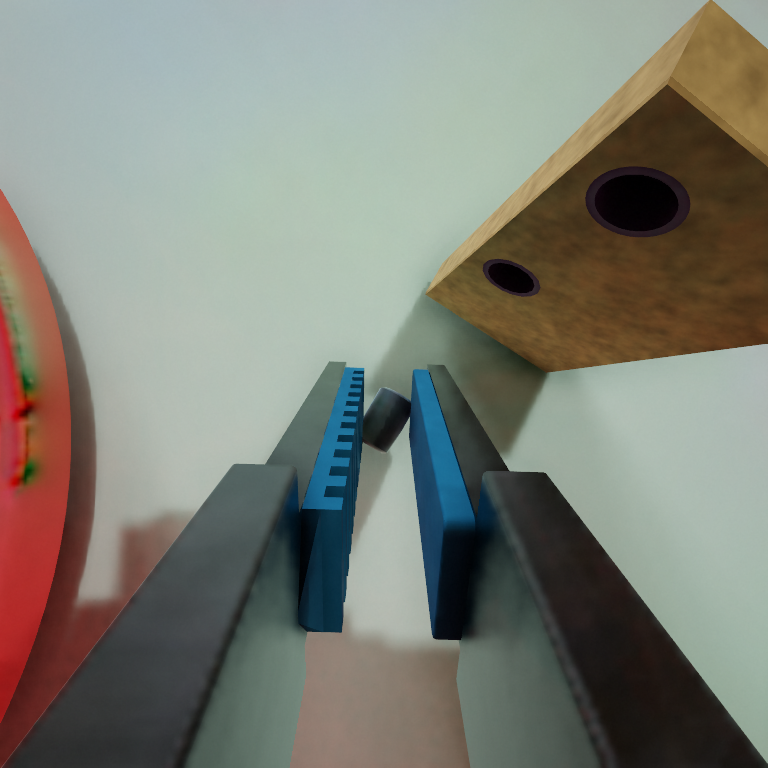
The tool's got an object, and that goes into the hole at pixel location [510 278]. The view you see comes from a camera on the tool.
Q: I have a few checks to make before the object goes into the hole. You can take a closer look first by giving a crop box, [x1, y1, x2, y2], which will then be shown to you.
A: [280, 220, 600, 540]
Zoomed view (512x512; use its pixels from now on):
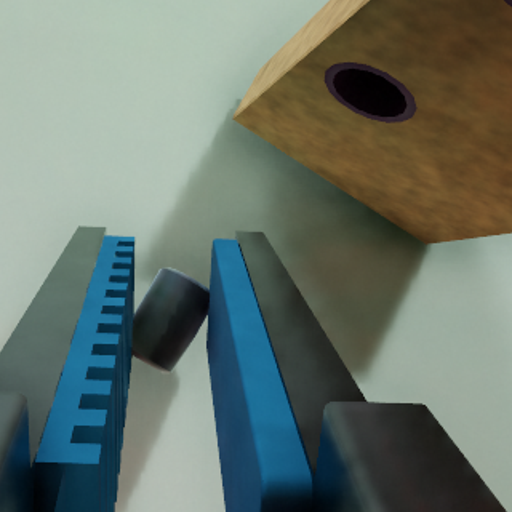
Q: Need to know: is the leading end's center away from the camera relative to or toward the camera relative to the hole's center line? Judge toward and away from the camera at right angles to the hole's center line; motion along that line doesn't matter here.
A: Away
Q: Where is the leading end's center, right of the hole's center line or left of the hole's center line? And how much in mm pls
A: 8.6 mm left
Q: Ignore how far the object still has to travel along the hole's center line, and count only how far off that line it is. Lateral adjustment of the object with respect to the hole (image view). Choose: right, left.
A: Right
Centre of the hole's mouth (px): [369, 93]
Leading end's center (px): [190, 280]
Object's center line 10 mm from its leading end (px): [152, 345]
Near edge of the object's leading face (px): [190, 275]
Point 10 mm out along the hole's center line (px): [333, 160]
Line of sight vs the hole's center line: 62°
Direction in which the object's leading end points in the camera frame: [0.50, -0.85, 0.14]
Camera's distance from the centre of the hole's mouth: 9.0 cm
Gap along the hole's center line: 30.6 mm
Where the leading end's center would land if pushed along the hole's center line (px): [295, 92]
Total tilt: 1°
